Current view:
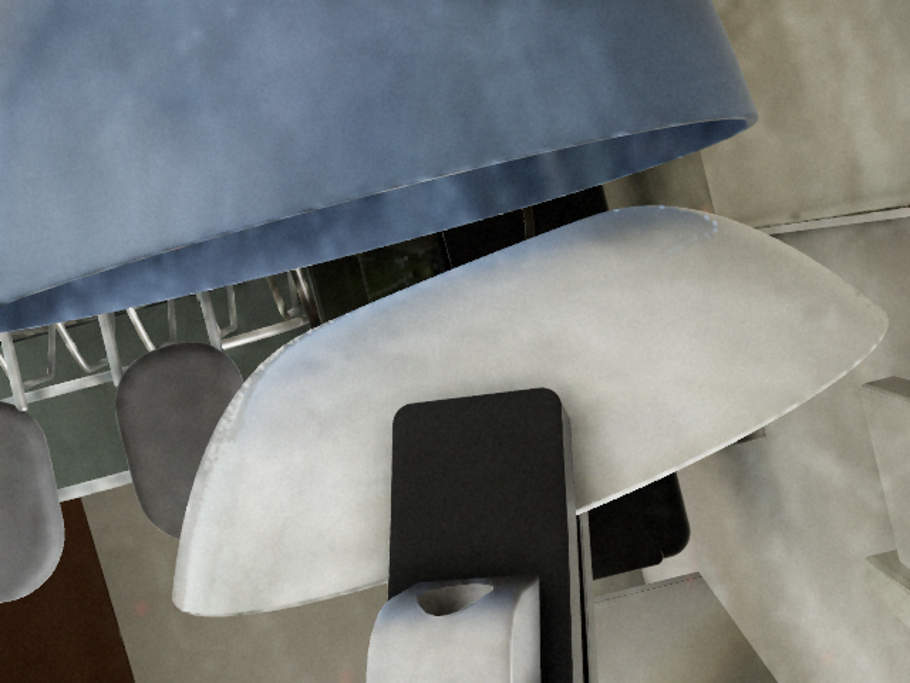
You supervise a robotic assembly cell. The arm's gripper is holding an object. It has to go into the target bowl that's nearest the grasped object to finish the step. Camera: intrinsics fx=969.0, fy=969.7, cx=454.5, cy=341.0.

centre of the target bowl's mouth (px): [360, 233]
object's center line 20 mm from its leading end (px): [491, 371]
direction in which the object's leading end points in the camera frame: [-0.37, -0.93, -0.04]
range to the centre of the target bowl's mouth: 21.3 cm
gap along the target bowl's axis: 13.4 mm
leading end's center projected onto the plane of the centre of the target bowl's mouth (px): [433, 205]
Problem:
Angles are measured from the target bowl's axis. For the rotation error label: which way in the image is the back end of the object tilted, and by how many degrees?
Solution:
Right, 7°
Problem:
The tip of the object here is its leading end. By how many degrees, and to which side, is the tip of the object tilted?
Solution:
7° to the left
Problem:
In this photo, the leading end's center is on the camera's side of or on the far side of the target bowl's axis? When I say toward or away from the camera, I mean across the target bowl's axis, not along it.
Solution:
camera's side
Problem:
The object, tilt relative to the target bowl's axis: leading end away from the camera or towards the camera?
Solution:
away
